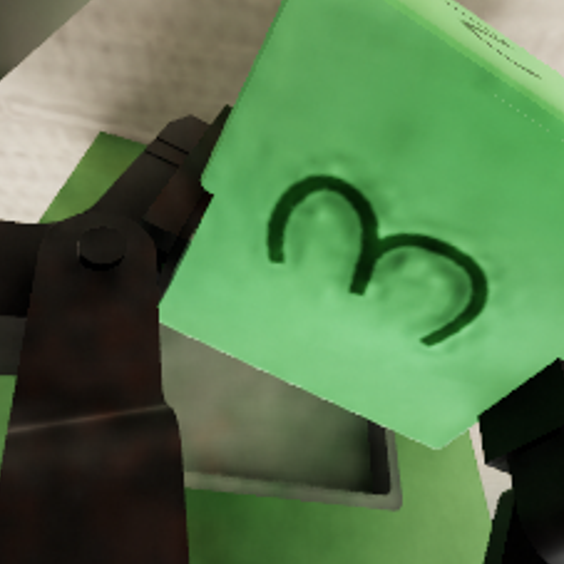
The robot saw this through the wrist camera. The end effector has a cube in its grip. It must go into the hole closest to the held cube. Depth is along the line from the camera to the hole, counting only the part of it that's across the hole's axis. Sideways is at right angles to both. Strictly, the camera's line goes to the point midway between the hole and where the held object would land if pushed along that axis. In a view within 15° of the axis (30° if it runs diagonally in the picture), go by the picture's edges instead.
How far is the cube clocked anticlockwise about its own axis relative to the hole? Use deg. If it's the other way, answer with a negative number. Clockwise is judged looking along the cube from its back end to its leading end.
-9.7

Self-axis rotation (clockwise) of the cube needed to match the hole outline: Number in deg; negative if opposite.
-9.7

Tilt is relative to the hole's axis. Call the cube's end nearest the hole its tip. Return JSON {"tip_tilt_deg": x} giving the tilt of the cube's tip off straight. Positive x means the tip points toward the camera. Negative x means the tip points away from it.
{"tip_tilt_deg": 7.2}

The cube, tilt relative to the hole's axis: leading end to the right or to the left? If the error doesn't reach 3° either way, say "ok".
Left

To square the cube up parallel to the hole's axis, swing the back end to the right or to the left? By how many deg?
Left, 4.9°

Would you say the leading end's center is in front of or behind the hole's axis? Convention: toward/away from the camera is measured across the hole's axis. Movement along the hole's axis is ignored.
Behind

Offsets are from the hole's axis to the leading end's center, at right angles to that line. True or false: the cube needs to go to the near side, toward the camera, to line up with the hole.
True

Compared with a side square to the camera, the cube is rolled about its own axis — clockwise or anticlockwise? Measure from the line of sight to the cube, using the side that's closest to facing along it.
Anticlockwise

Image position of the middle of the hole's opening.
[270, 338]

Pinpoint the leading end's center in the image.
[317, 270]

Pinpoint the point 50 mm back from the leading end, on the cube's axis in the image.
[434, 133]

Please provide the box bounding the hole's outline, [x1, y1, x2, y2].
[94, 219, 392, 496]

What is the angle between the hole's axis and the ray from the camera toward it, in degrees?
32.4°

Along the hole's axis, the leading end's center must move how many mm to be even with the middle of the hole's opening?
30 mm

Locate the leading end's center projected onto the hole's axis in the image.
[307, 283]

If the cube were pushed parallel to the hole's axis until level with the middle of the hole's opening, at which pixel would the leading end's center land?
[280, 325]

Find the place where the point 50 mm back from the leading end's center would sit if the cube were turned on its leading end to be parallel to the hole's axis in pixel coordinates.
[411, 131]
